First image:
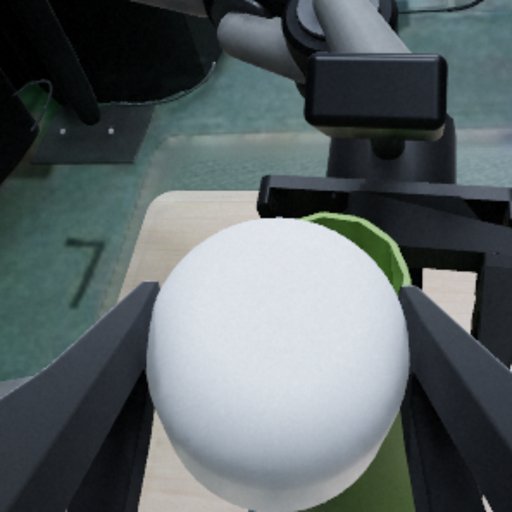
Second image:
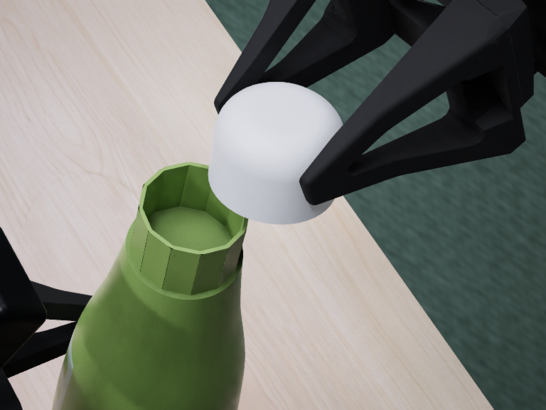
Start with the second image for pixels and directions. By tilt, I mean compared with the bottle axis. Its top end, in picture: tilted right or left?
left
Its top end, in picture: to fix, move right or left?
right
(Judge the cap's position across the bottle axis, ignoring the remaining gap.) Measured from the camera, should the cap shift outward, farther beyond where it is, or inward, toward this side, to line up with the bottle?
Inward
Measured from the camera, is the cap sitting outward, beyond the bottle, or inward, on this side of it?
Outward
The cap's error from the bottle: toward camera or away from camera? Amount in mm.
Away from camera, 12.9 mm.
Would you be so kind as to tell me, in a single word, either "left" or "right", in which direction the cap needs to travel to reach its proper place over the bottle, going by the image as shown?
left
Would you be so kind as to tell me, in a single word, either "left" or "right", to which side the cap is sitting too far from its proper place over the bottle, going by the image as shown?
right
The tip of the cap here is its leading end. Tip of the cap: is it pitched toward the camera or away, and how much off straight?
Toward, 11°
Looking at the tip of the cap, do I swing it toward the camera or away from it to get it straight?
Away
